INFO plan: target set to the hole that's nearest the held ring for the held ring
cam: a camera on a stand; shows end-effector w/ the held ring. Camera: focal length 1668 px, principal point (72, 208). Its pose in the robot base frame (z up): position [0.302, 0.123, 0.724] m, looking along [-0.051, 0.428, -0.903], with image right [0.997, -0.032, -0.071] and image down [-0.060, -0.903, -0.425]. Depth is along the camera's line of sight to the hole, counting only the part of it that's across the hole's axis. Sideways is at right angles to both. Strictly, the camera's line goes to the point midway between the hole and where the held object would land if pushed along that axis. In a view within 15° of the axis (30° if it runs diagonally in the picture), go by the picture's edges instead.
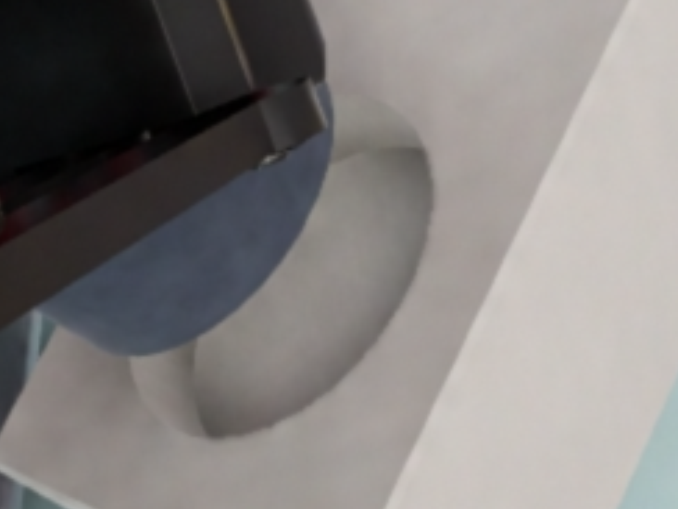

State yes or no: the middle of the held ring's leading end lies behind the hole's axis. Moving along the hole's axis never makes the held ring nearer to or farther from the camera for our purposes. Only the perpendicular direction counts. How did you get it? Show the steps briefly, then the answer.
Leading end at (188, 192), hole at (270, 260)
Gap along the axis ≈ 8.6 mm
Pushed straight in, it lands at (254, 242)
Its miss has a component of 22.8 px away from the viewer
Scale that way ≈ 7.34 px/mm
Offset = 22.8 / 7.34 = 3.1 mm
Final answer: Yes

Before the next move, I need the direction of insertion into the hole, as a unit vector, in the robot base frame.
[0.64, -0.24, -0.73]

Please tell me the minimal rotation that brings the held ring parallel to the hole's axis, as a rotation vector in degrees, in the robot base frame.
[-1, -1, -1]

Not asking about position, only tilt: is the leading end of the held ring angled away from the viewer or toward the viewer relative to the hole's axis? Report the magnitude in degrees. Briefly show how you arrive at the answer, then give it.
Leading end at (188, 192)
10 mm back along its center line: (104, 131)
If it were straight, that would be at (103, 130)
The difference has a component of 1.5 px toward the viewer
At about 6.53 px/mm, that's 1.5 / 6.53 = 0.2 mm
Its back end leans asin(0.2 / 10) = 1° that way, so its leading end points away from the viewer
Final answer: 1° away

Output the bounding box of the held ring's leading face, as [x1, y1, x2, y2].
[58, 39, 333, 356]

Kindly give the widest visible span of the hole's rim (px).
390

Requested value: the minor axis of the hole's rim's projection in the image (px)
242

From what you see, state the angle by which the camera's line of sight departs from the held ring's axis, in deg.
54

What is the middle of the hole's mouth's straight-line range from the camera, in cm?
13.9 cm

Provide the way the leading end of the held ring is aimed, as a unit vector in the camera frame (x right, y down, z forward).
[0.69, 0.47, 0.54]

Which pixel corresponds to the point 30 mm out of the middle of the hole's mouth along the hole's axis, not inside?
(10, 68)
